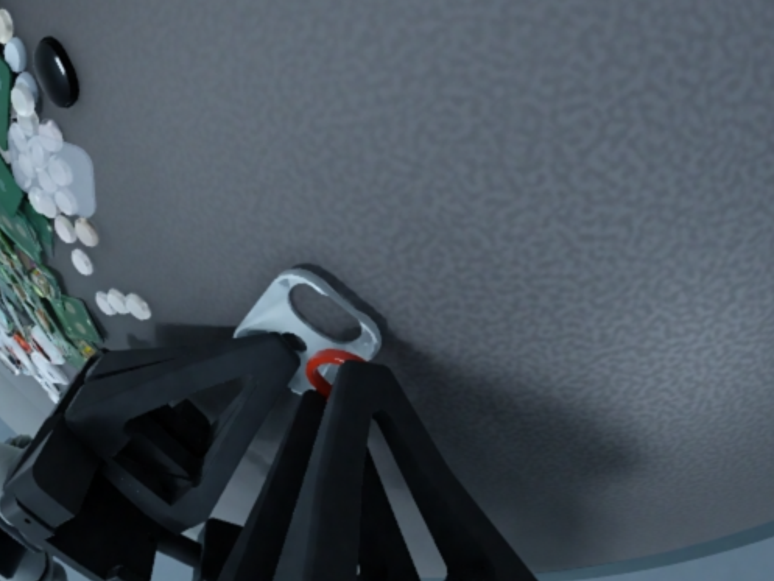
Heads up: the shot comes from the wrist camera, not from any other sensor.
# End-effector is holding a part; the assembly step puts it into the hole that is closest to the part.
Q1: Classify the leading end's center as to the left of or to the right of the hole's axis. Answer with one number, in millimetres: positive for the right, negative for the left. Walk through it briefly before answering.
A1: Leading end at (354, 379), hole at (298, 343)
Gap along the axis ≈ 6.1 mm
Pushed straight in, it lands at (361, 364)
Its miss has a component of 65.5 px to the right
Scale that way ≈ 3.26 px/mm
Offset = 65.5 / 3.26 = 20.1 mm
So: 20.1
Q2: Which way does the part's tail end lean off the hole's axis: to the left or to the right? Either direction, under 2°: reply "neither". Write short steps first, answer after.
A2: Leading end at (354, 379)
10 mm back along its center line: (343, 406)
If it were straight, that would be at (341, 405)
The difference has a component of 2.4 px to the right
At about 3.56 px/mm, that's 2.4 / 3.56 = 0.7 mm
Its tail end leans asin(0.7 / 10) = 4° that way, so its leading end points to the left
So: right
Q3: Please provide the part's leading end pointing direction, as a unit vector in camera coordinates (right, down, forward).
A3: [0.32, -0.66, 0.68]
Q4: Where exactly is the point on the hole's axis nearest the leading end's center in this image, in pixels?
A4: (289, 357)
